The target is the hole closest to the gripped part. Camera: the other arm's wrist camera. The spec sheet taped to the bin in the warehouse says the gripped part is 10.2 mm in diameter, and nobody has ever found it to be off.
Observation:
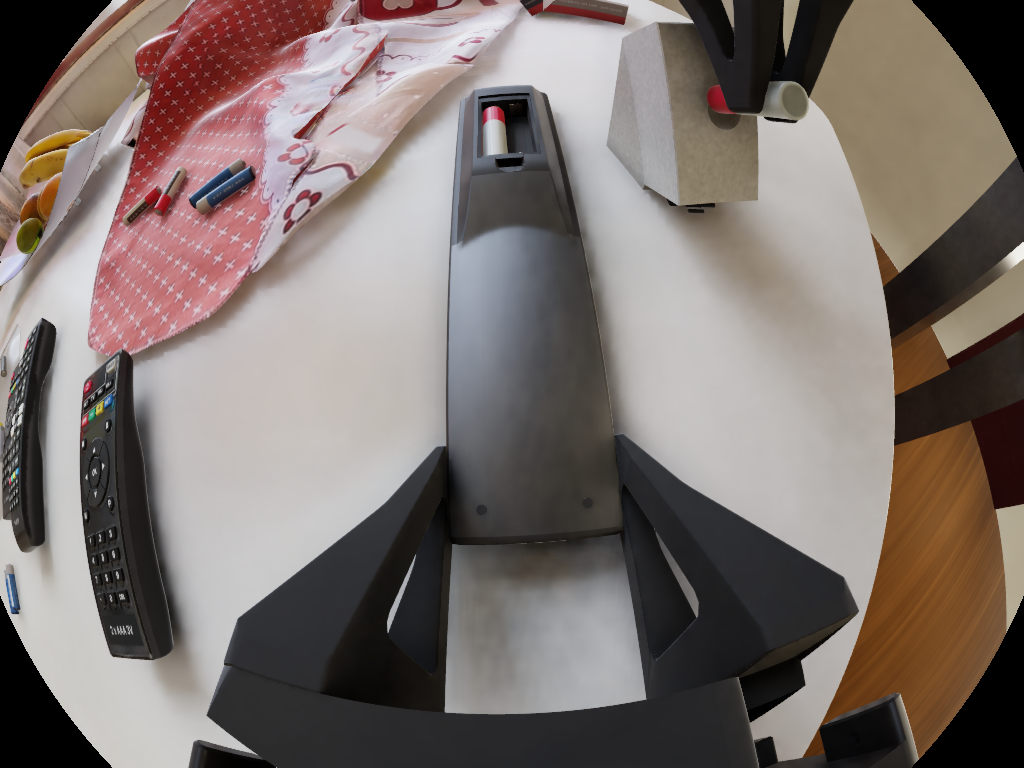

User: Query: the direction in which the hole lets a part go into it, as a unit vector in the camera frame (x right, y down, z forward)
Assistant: [-0.03, -0.65, 0.76]

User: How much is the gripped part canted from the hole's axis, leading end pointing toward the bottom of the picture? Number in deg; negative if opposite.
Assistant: +2

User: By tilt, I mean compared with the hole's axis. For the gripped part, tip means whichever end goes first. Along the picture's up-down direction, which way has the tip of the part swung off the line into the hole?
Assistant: Downward

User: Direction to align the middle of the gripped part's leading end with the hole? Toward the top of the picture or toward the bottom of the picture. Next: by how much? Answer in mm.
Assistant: Down, 4.3 mm

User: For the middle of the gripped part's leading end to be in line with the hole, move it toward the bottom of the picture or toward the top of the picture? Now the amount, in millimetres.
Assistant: Down, 4.3 mm

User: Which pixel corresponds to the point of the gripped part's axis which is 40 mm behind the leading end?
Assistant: [785, 100]

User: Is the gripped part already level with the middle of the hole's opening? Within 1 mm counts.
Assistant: Yes

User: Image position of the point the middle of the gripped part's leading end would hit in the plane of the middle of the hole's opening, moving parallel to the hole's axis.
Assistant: [716, 99]

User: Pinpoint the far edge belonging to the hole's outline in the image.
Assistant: [741, 113]

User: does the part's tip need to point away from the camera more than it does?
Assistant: no

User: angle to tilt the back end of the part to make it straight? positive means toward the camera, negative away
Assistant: -3°

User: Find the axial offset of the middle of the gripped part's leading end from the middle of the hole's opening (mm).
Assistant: 0.9 mm

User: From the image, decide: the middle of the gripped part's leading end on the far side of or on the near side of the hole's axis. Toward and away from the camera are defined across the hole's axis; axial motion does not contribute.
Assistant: Near side

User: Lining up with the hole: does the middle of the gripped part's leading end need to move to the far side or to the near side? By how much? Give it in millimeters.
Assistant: Far side, 3.2 mm

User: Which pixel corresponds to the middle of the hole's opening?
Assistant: [724, 111]

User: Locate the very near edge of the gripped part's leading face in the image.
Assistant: [705, 98]

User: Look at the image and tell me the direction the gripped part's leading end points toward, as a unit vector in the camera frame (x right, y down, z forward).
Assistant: [0.03, -0.63, 0.78]

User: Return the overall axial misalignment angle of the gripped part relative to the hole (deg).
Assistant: 4°
